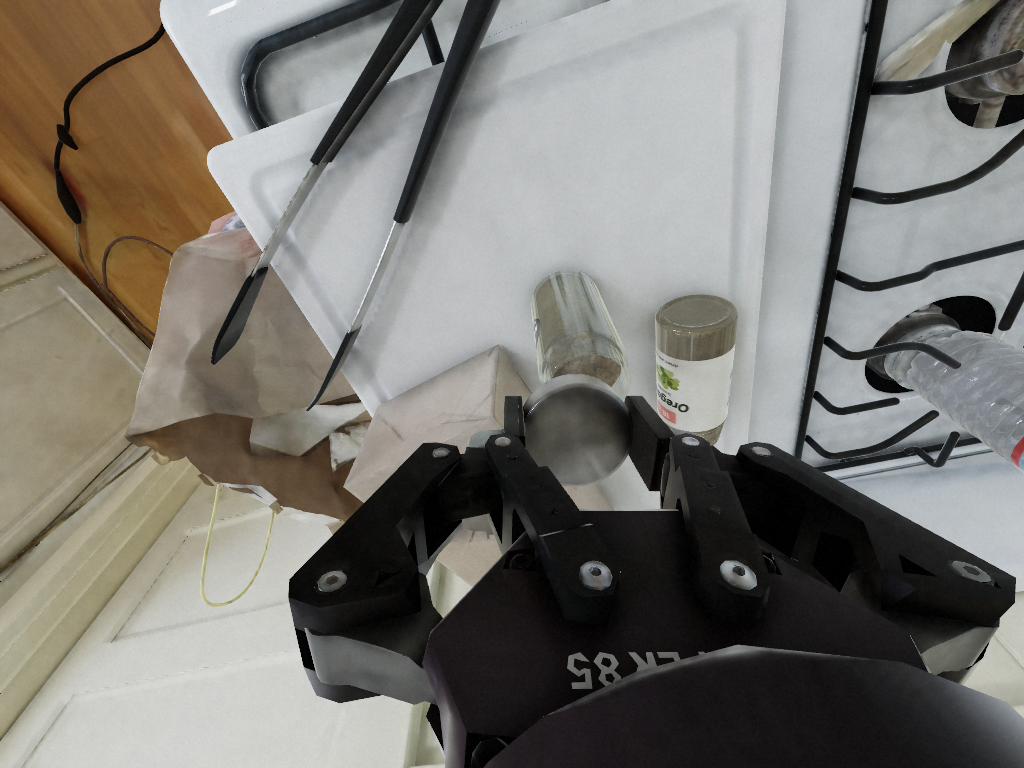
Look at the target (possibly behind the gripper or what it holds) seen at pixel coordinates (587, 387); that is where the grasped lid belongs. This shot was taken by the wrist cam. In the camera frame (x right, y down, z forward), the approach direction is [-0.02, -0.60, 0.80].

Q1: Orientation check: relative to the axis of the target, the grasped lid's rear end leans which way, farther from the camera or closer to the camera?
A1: Closer
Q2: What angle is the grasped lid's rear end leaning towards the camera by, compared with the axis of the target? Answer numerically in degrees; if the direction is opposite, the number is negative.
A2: 19
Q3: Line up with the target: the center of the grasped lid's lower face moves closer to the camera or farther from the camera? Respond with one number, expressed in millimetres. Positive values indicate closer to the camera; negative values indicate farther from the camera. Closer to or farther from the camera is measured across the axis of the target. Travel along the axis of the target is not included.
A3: 0.5
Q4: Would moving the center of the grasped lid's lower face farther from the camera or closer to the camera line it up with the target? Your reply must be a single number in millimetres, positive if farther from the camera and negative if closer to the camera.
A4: -0.5
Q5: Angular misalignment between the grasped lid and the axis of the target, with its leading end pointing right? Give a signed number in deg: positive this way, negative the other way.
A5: -6
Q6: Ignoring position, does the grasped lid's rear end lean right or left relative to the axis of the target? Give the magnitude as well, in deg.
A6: 6° right
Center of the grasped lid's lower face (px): (572, 424)
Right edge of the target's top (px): (631, 377)
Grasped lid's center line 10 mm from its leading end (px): (576, 434)
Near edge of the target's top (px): (580, 352)
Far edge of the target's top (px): (594, 418)
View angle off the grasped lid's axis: 25°
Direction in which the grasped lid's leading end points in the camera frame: [-0.03, -0.29, 0.96]
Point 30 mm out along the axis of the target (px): (600, 433)
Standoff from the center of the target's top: 21.4 mm
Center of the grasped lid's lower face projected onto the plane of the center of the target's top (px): (566, 393)
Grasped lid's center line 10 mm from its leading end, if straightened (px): (575, 441)
